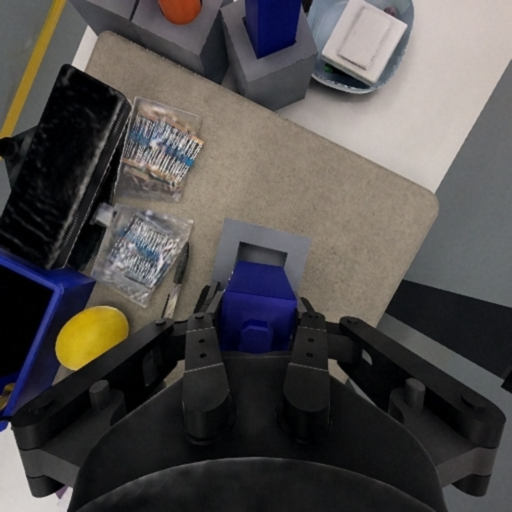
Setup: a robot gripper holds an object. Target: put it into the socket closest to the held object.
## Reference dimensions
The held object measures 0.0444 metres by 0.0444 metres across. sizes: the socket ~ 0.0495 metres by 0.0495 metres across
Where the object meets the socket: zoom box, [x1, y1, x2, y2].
[170, 210, 350, 390]
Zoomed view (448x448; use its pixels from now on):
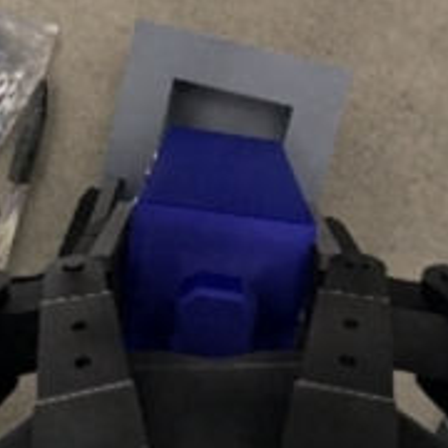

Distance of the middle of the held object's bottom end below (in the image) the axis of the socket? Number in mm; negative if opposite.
13.2

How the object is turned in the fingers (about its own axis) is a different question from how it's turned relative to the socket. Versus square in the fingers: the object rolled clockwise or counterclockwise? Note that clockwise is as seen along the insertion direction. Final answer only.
clockwise

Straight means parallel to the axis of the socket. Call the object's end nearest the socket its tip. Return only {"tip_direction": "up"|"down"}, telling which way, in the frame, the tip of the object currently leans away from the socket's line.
{"tip_direction": "up"}

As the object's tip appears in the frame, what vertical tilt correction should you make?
Tip tilted down

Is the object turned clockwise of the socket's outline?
No.

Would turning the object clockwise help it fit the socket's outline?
Yes.

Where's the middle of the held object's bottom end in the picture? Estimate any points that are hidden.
(217, 186)

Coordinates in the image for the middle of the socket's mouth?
(218, 151)

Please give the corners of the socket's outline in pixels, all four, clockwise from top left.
(173, 77), (293, 106), (263, 224), (145, 195)

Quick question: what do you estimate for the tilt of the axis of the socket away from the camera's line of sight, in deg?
8

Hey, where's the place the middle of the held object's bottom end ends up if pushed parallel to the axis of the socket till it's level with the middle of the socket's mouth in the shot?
(217, 183)
